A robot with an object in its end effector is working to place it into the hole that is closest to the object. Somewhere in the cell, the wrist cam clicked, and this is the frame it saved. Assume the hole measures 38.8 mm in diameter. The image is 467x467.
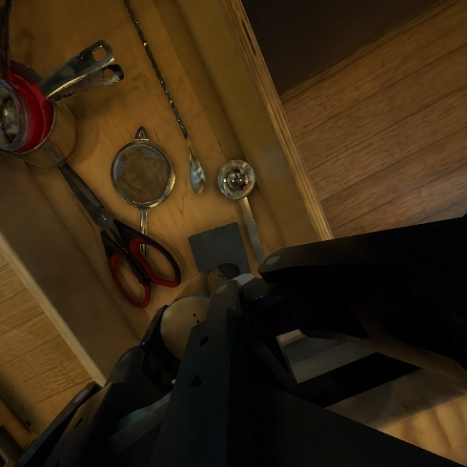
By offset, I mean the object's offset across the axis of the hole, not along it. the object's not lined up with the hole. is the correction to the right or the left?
to the right
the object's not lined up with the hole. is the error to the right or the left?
to the left
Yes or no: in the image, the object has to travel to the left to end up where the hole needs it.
No
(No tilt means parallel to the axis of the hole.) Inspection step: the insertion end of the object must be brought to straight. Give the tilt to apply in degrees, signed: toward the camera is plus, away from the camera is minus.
7°
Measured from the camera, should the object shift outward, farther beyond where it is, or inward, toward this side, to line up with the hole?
Outward
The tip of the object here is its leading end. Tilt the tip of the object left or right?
Left
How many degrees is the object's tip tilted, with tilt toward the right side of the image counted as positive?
4°
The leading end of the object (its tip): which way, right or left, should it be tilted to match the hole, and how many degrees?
Left, 4°
